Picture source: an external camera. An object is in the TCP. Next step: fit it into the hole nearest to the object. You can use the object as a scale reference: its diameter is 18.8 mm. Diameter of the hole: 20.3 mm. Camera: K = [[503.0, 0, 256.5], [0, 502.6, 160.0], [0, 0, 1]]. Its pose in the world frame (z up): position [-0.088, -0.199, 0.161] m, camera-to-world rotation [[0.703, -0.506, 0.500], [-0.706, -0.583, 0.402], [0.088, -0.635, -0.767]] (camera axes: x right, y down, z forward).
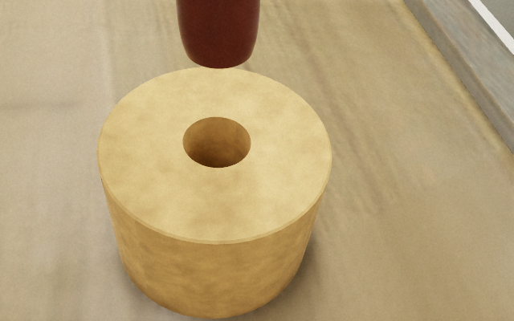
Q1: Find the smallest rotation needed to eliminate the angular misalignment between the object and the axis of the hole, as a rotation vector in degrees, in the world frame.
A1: [5, -1, 0]
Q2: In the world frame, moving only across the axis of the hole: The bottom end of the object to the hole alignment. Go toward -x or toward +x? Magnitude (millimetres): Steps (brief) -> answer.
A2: Move to the right ≈ 0.4 mm, along [0.72, -0.69, 0.00]
Move further from the camera ≈ 1.7 mm, along [0.69, 0.72, 0.00]
x: 0.4 × 0.72 + 1.7 × 0.69 = 1.5 mm
=> 1.5 mm +x
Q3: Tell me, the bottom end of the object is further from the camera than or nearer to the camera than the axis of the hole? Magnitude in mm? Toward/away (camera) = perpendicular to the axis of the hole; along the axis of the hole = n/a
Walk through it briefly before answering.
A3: Bottom at [219, 50], hole at [217, 141]
Gap along the axis ≈ 35.0 mm
Pushed straight in, it lands at [215, 145]
Its miss has a component of 4.2 px nearer to the camera
Scale that way ≈ 2.52 px/mm
Offset = 4.2 / 2.52 = 1.7 mm
=> 1.7 mm nearer
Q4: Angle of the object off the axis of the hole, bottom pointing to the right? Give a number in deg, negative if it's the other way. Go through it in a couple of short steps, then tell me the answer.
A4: Bottom at [219, 50]
10 mm back along its center line: [218, 13]
If it were straight, that would be at [220, 15]
The difference has a component of 2.1 px to the left
At about 4.41 px/mm, that's 2.1 / 4.41 = 0.5 mm
Its upper end leans asin(0.5 / 10) = 3° that way, so its bottom points to the right
=> +3
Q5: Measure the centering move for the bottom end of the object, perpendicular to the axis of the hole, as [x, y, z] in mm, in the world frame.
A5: [1.4, 0.9, 0.0]
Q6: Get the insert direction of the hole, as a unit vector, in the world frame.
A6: [0.00, 0.00, -1.00]
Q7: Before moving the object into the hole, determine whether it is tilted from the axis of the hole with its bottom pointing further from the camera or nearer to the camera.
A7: Nearer
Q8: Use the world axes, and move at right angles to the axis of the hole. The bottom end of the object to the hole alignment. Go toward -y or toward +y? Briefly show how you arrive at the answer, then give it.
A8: Move to the right ≈ 0.4 mm, along [0.72, -0.69, 0.00]
Move further from the camera ≈ 1.7 mm, along [0.69, 0.72, 0.00]
y: 0.4 × -0.69 + 1.7 × 0.72 = 0.9 mm
=> +y
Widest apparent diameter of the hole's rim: 68 px
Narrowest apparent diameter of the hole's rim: 51 px
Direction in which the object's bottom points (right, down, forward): [-0.04, 0.70, 0.72]
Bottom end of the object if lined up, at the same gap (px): [220, 46]
